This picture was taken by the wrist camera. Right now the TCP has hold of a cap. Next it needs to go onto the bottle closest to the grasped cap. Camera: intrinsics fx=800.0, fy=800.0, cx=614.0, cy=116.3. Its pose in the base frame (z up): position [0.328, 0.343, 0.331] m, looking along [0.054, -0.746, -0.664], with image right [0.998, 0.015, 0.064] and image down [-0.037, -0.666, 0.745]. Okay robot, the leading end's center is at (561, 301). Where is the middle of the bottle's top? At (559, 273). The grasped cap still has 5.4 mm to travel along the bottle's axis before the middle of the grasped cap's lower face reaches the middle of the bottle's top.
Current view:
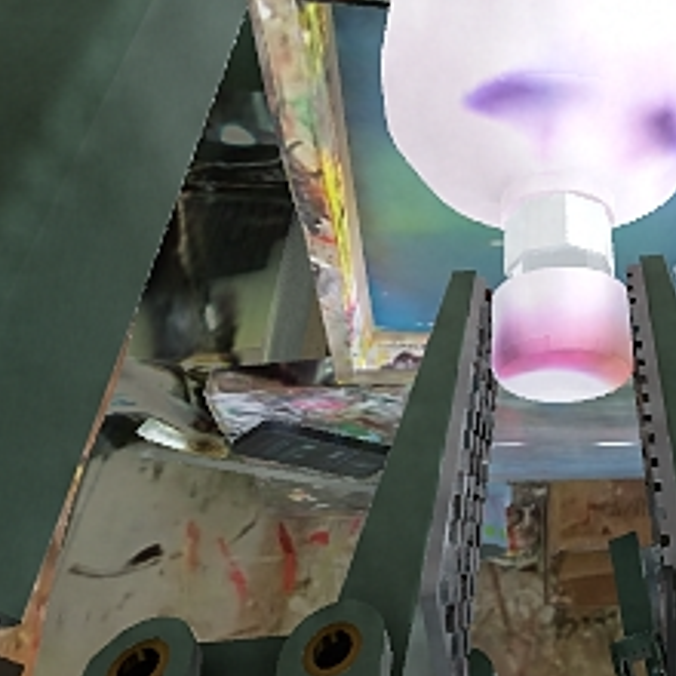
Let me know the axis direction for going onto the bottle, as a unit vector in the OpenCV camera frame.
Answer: [-0.06, -0.75, 0.66]
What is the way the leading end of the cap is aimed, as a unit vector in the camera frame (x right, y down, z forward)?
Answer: [-0.08, -0.74, 0.66]
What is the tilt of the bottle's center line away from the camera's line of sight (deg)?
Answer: 59.3°
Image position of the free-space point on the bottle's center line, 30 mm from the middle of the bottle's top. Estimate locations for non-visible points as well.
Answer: (562, 419)
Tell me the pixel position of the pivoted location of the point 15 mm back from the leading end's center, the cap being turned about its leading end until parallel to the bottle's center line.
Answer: (563, 372)
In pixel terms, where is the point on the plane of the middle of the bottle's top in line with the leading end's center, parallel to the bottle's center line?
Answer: (560, 277)
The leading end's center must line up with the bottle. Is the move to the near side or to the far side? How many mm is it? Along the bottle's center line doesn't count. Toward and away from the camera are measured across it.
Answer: near side, 1.6 mm
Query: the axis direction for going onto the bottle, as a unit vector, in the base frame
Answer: [0.00, 0.00, -1.00]
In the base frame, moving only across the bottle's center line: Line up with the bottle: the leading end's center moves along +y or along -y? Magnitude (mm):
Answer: +y, 1.7 mm
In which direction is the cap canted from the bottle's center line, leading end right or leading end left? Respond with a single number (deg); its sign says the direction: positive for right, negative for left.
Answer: -0.8
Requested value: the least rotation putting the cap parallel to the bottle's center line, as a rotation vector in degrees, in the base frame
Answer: [0, -1, 0]
